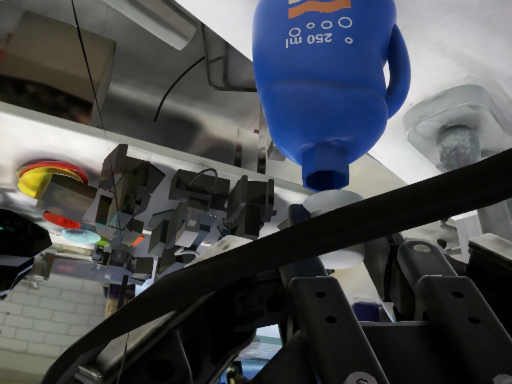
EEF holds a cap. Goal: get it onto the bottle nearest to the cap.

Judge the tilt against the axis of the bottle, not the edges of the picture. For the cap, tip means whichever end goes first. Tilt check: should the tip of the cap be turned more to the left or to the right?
right
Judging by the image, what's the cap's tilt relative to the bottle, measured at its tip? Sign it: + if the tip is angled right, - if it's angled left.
-2.1°
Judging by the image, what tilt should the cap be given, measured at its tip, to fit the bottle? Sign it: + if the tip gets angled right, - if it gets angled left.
2.1°
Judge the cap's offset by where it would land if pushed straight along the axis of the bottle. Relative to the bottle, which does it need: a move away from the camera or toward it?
toward
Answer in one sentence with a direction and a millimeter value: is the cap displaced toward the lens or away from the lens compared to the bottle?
It is displaced 1.8 mm away from the lens.
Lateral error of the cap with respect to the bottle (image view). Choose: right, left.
Right
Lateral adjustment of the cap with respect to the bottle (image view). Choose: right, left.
Left
